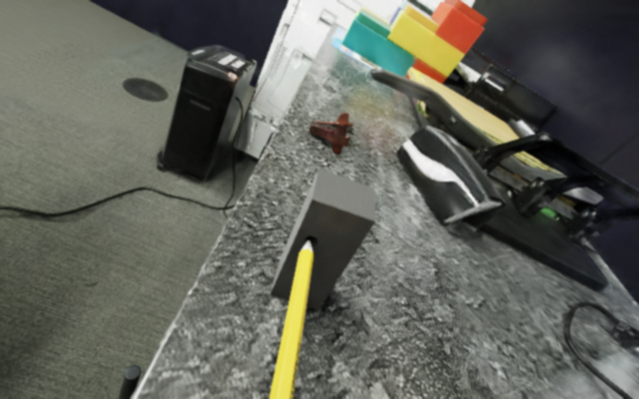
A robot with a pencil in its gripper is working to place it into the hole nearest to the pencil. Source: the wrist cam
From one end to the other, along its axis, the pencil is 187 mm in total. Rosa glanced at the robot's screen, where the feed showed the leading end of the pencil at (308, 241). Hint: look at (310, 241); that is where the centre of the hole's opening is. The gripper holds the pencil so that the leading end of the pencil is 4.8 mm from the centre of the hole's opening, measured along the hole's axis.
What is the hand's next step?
Swing the pencil's back end 5° further from the camera, pivoting on its leading end. Shift the pencil 1.2 mm to the right and 4.6 mm further from the camera. Then slide it straight in.

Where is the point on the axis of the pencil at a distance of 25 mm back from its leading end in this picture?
(302, 274)

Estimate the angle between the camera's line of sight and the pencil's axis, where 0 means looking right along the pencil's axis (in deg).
39°

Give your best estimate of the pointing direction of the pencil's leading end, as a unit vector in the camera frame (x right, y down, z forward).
[0.08, -0.52, 0.85]

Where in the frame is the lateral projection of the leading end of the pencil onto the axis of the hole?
(309, 247)

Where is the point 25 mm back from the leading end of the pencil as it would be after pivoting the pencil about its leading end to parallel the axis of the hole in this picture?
(301, 278)
